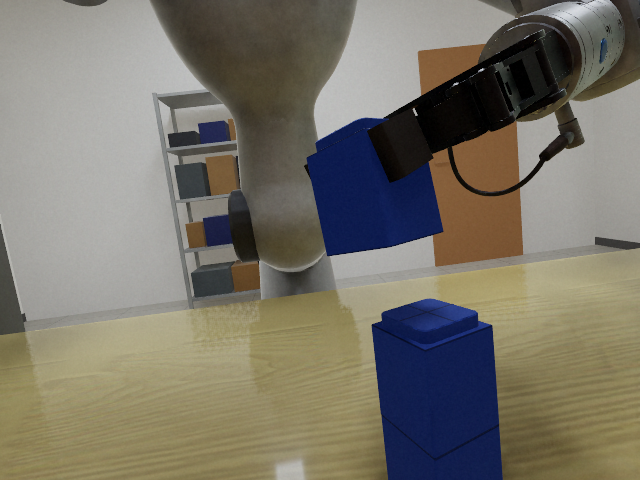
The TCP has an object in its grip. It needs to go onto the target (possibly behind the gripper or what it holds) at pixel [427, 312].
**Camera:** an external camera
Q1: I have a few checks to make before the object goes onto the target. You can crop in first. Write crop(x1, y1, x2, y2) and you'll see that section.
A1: crop(260, 80, 590, 410)
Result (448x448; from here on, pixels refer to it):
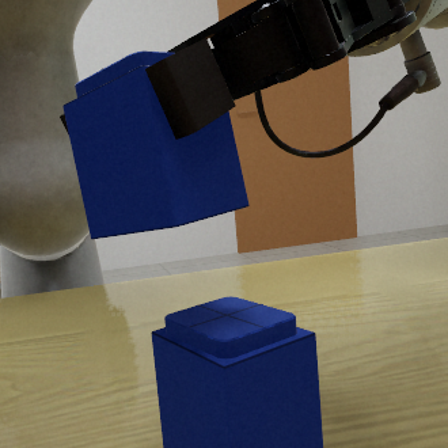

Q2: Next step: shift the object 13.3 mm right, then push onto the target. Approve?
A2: No. Swing the object's top 7° right and 6° closer to the camera, pivoting on its leading end. Turn it 15° clockwise, as seen from its top. Then make that move, and guide it straight on.

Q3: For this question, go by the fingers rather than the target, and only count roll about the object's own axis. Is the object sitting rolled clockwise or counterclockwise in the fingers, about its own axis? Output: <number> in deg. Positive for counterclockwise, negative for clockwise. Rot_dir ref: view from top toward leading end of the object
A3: +6

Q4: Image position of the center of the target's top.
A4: (227, 315)

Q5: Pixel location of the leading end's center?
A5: (169, 223)

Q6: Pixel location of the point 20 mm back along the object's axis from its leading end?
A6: (153, 152)

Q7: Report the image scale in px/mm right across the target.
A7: 3.8

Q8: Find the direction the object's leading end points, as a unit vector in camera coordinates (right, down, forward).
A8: [0.21, 0.98, 0.01]

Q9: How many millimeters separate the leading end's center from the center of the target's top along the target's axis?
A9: 26.9 mm

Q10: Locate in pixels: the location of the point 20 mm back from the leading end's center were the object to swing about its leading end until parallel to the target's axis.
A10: (161, 150)

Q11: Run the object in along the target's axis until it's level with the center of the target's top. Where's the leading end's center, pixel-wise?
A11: (178, 316)

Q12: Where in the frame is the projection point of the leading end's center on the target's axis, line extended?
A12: (218, 219)
